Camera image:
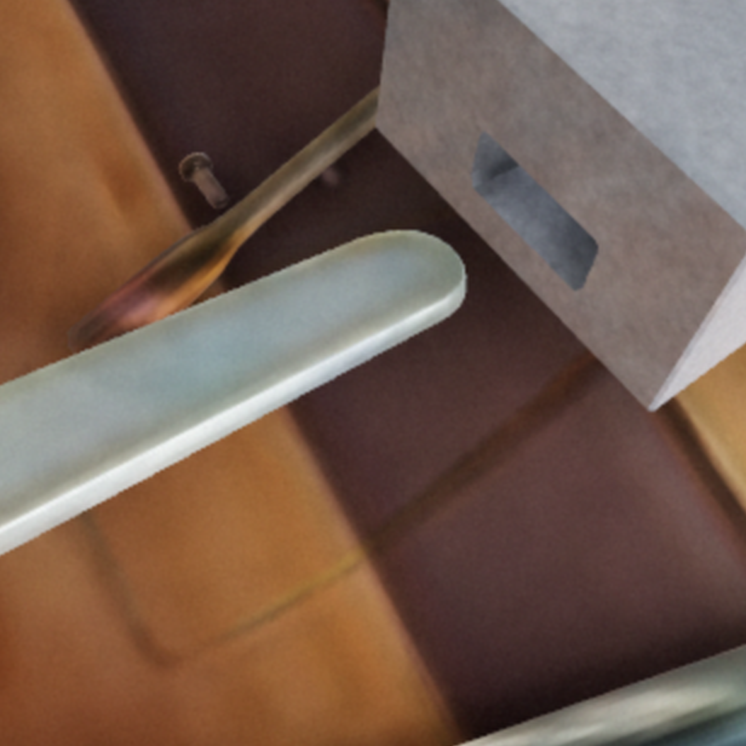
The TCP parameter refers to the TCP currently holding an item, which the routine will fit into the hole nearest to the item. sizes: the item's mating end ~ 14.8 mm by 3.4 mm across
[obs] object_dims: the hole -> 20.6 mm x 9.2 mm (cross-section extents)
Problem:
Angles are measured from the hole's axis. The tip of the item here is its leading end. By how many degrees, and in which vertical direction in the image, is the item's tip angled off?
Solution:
2° down
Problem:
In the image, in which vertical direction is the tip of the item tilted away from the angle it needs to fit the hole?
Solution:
Down
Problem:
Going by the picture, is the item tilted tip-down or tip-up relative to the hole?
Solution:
tip-down
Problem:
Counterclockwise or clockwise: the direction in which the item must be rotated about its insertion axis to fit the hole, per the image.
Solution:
clockwise
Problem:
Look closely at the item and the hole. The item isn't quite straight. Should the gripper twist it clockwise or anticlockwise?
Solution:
clockwise
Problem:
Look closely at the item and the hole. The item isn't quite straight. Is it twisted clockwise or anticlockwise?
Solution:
anticlockwise
